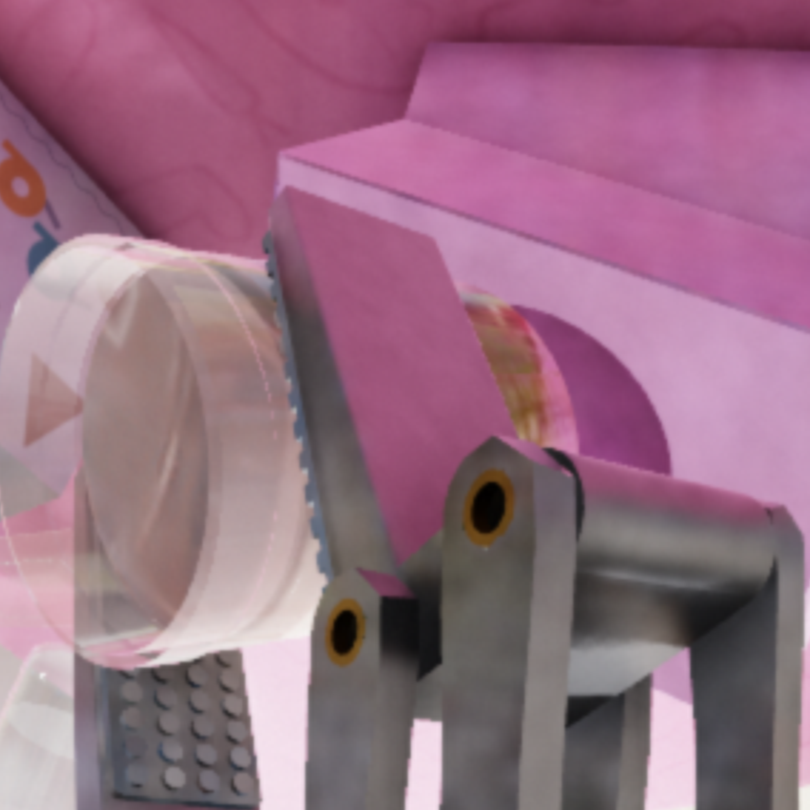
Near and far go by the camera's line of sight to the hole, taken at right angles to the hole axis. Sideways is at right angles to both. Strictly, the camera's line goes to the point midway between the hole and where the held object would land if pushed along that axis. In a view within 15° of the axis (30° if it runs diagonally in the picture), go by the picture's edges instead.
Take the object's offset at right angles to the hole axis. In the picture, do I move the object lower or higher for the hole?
Move it lower in the picture.

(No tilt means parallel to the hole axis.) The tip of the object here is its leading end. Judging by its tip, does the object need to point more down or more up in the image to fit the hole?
up

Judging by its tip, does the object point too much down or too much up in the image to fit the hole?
down

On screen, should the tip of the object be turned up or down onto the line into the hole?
up

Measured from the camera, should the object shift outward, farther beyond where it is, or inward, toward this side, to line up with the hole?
Outward

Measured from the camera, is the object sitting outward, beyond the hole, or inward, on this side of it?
Inward
